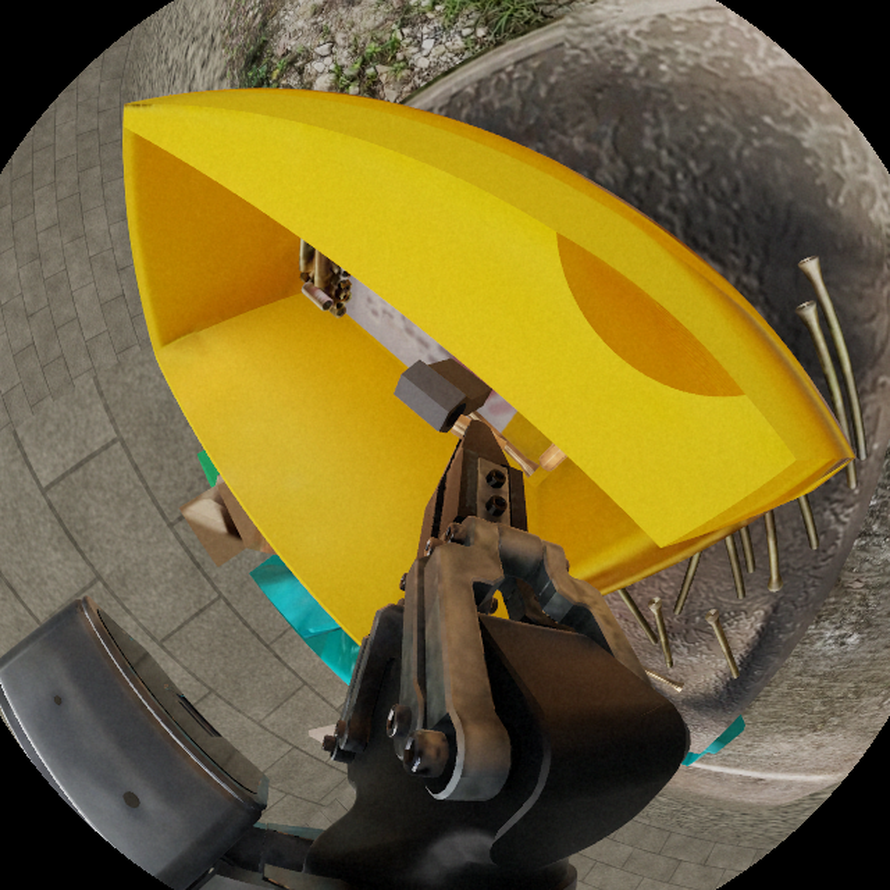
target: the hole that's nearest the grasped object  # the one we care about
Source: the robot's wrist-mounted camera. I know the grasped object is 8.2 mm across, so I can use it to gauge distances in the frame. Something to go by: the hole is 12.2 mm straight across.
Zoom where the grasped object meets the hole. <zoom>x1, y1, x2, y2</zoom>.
<zoom>400, 360, 540, 500</zoom>
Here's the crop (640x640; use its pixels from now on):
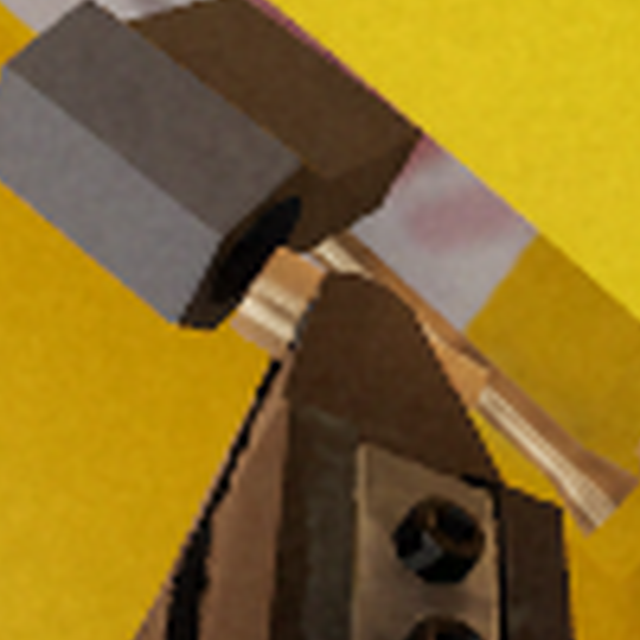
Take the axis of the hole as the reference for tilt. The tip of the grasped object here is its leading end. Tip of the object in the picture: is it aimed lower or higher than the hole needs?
lower
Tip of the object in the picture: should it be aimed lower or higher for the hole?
higher
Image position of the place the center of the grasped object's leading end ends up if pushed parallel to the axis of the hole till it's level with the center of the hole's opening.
[229, 265]
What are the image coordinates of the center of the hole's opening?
[255, 251]
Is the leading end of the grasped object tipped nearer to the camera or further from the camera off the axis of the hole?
nearer
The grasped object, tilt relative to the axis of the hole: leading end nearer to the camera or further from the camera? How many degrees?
nearer, 12°
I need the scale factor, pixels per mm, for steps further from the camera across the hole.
3.2
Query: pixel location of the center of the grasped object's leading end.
[255, 287]
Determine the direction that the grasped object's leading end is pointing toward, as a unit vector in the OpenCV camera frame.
[-0.85, -0.53, 0.05]
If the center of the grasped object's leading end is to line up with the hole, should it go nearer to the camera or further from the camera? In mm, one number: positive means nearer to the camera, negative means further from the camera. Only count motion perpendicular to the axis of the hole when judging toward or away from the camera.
-3.3
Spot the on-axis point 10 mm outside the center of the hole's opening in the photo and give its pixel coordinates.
[342, 321]
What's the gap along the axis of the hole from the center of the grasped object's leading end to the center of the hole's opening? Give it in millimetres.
3.0 mm
